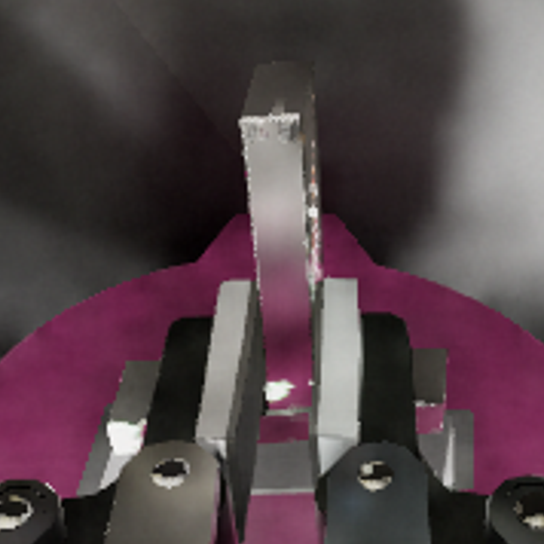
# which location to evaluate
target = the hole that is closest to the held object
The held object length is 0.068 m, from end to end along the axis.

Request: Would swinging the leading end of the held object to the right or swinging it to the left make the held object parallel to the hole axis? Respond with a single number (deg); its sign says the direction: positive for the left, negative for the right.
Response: 5
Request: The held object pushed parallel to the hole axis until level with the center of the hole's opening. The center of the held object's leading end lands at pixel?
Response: x=282, y=451
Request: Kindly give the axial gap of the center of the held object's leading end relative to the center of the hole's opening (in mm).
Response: 8.8
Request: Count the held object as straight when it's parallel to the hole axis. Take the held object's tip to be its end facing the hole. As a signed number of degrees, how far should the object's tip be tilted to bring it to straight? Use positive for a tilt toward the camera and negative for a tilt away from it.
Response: +6°
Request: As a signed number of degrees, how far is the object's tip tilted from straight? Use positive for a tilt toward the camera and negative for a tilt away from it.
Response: -6°
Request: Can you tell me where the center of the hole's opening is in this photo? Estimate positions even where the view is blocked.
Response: x=282, y=452
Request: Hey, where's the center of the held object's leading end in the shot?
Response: x=283, y=416
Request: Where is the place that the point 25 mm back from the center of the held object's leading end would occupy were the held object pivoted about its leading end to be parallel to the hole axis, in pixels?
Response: x=285, y=304
